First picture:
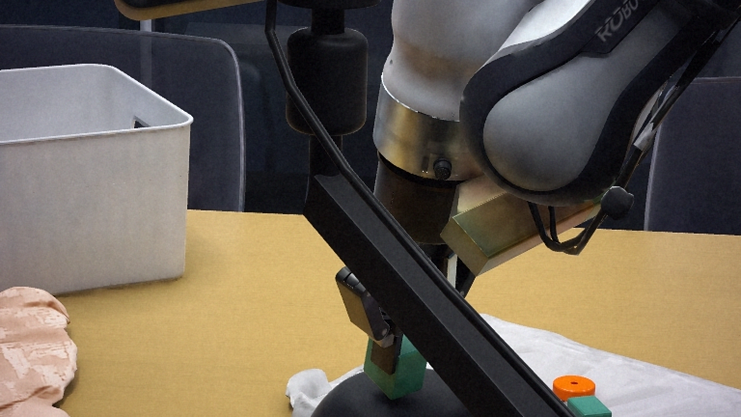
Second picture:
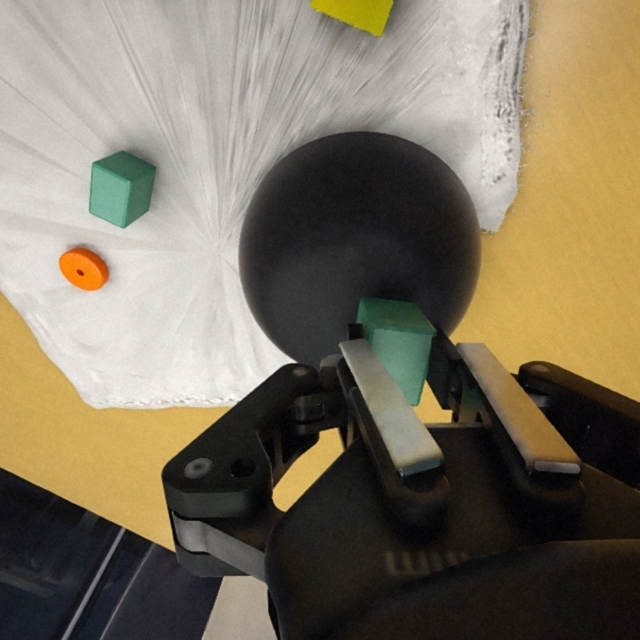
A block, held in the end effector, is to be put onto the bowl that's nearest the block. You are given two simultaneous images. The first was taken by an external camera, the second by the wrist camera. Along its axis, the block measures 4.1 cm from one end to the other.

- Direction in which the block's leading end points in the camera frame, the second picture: [0.01, -0.34, 0.94]
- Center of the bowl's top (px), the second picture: (348, 318)
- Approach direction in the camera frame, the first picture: [-0.03, 0.96, 0.29]
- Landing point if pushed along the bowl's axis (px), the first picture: (391, 396)
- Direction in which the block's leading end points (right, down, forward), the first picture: [-0.14, 0.81, 0.57]
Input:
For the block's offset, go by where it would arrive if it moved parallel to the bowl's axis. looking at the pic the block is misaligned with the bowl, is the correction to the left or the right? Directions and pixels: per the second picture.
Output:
to the left
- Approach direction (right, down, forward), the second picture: [0.14, -0.60, 0.79]
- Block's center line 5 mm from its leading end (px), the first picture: (393, 375)
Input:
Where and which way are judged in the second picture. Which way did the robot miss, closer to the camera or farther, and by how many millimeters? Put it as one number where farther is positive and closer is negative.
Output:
-1.7 mm
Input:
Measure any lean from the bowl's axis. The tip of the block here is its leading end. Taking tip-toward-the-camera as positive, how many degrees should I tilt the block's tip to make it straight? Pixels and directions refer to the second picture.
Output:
18 degrees
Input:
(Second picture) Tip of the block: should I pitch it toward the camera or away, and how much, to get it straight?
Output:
Toward, 18°
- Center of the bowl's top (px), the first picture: (407, 389)
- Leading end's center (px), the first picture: (392, 380)
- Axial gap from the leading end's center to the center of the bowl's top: 12.7 mm
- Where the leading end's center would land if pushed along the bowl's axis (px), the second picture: (381, 318)
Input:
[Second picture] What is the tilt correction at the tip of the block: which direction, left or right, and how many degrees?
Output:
Right, 8°
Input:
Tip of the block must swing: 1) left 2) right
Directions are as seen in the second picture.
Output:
2
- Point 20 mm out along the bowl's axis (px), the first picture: (408, 364)
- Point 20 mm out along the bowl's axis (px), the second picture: (345, 341)
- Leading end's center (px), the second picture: (381, 332)
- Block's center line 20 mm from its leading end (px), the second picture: (387, 347)
